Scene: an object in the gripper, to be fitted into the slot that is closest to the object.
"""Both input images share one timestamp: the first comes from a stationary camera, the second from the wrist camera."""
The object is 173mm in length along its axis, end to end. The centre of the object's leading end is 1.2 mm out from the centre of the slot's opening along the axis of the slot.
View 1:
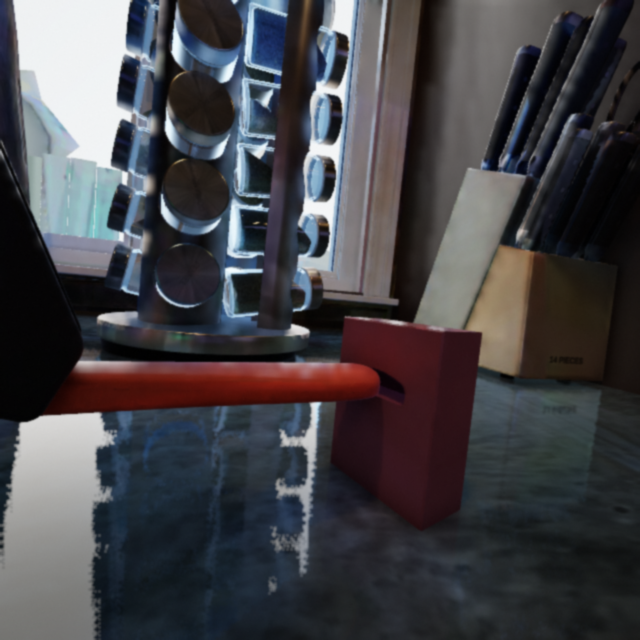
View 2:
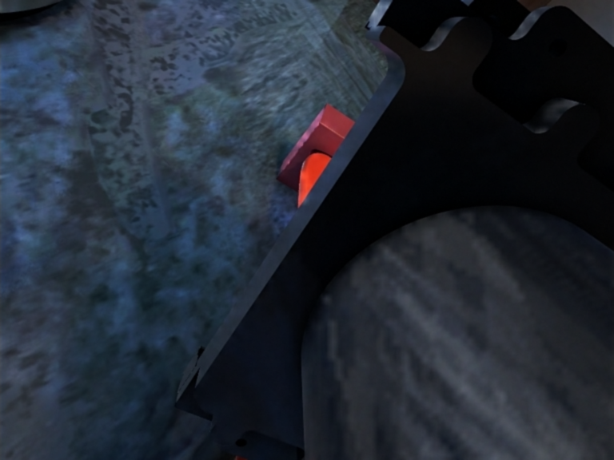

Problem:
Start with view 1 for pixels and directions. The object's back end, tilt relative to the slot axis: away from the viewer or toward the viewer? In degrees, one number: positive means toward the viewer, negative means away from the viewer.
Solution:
5

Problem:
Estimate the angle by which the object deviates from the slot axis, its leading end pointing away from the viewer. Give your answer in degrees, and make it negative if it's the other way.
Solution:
5
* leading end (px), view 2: (325, 158)

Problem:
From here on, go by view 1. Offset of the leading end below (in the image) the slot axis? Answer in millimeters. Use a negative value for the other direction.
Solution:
-2

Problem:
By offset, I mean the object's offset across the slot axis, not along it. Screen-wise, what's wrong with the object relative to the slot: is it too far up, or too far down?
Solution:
It's too far up on the screen.
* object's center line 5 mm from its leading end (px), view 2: (324, 164)
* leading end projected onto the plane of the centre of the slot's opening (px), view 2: (325, 157)

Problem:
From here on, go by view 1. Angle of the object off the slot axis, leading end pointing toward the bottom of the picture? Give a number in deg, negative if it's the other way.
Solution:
2
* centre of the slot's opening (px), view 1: (374, 381)
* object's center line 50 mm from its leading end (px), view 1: (203, 382)
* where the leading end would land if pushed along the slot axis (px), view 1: (368, 376)

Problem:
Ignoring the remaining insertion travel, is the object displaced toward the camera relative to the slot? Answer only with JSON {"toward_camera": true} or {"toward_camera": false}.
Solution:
{"toward_camera": false}
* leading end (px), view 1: (366, 376)
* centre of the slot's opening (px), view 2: (328, 161)
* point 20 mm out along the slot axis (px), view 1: (321, 387)
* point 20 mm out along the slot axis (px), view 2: (321, 184)
